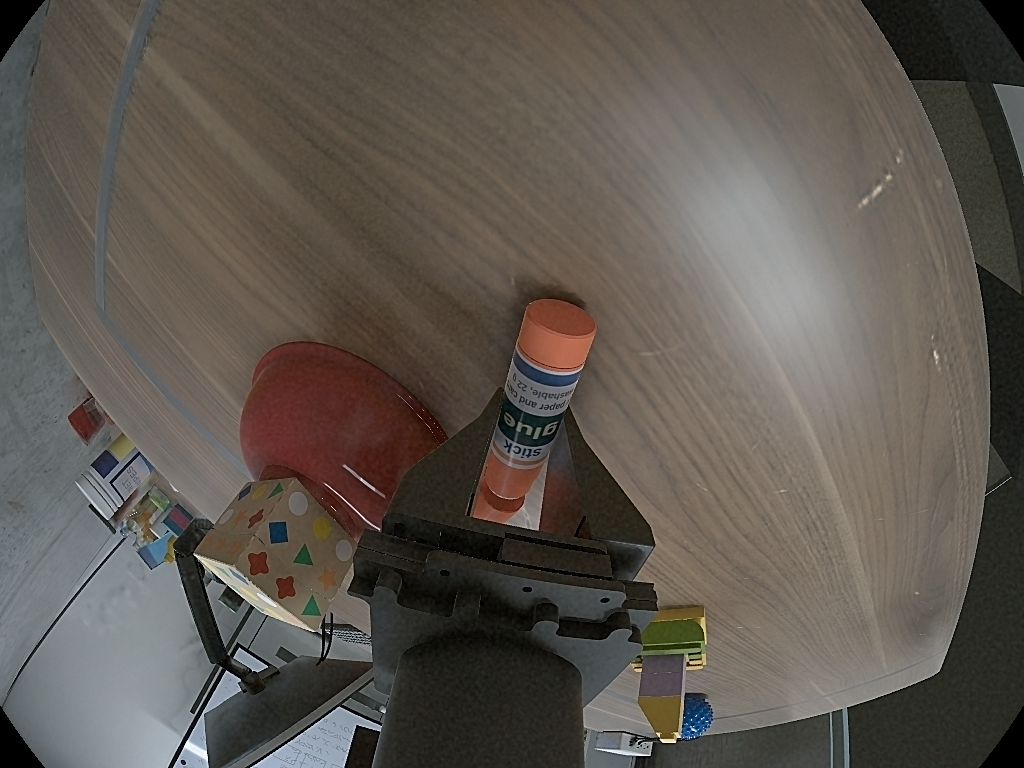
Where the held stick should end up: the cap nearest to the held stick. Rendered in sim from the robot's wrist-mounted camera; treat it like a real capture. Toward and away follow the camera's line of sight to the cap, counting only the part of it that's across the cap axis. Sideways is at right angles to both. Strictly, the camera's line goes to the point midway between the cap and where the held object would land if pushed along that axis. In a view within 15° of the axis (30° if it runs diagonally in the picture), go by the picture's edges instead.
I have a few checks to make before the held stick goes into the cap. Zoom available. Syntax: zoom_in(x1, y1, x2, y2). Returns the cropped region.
zoom_in(410, 290, 640, 520)
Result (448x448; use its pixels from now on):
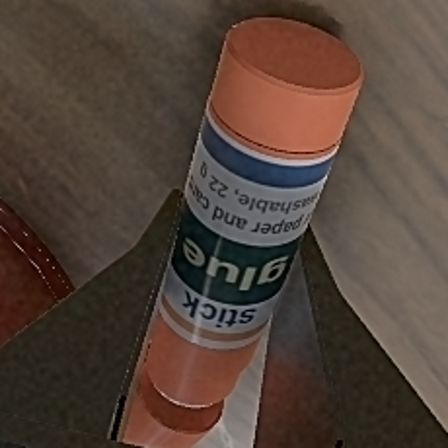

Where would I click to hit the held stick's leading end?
(189, 375)

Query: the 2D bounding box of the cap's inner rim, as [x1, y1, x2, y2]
[139, 352, 220, 430]

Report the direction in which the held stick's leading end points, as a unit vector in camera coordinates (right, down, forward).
[-0.21, 0.76, 0.62]

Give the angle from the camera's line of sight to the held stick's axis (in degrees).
38.7°

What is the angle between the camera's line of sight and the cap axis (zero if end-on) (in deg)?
40.0°

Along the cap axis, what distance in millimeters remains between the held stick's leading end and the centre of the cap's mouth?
9.2 mm

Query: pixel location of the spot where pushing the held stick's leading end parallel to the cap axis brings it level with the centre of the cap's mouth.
(173, 392)

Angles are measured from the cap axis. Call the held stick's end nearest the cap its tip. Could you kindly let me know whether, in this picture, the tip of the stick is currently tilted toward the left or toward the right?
The tip is tilted toward the right.

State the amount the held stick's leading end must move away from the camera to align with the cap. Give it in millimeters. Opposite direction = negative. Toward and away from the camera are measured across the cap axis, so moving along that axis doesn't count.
+2.1

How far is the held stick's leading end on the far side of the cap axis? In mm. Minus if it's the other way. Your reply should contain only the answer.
-2.1
